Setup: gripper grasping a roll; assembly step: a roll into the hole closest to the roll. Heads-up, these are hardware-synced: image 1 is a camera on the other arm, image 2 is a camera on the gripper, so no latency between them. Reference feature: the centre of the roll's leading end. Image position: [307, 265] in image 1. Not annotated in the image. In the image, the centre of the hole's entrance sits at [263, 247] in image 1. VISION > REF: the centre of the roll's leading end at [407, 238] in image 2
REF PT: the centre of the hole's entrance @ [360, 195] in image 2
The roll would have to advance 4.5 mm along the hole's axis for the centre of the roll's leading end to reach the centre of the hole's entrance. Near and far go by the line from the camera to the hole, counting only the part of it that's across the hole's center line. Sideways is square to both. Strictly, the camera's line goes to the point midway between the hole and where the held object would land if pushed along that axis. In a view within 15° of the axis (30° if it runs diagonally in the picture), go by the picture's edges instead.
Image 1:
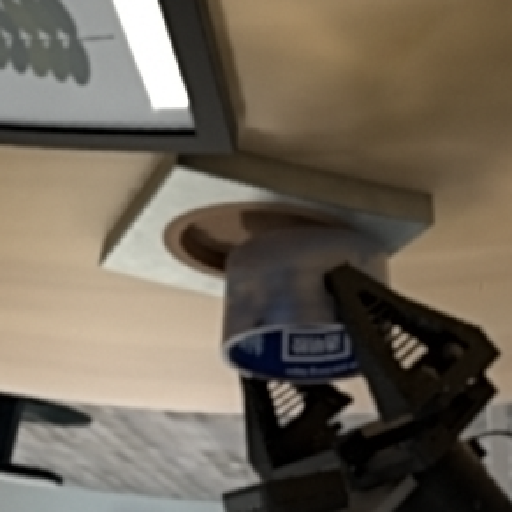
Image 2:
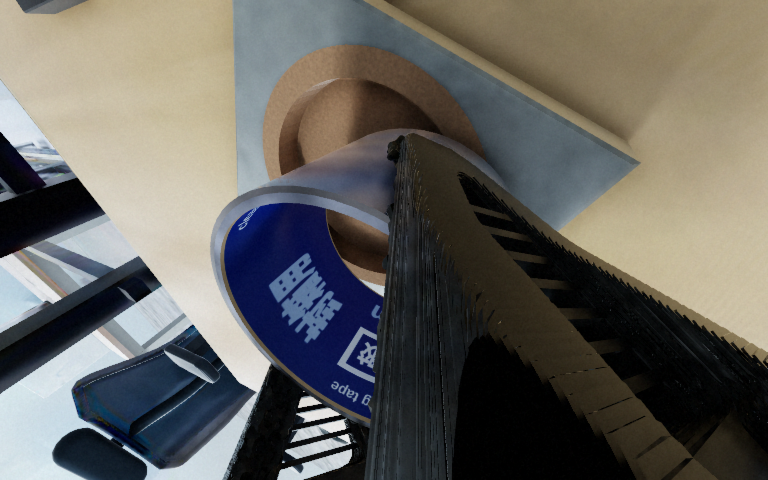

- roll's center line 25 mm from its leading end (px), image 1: [307, 307]
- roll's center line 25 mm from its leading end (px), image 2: [381, 275]
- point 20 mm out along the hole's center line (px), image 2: [333, 219]
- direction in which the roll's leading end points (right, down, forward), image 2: [0.40, -0.50, 0.76]
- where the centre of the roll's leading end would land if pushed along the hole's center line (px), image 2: [411, 232]
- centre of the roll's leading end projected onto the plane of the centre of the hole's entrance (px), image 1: [307, 258]
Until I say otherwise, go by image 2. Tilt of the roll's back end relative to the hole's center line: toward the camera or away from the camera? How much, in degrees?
4° toward
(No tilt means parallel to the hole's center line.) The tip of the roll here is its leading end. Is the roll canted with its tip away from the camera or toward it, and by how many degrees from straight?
Tip away from the camera, 4°
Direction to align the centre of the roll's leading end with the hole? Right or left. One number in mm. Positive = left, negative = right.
25.9
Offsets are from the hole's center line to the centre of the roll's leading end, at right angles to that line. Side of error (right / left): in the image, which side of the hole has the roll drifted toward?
Right
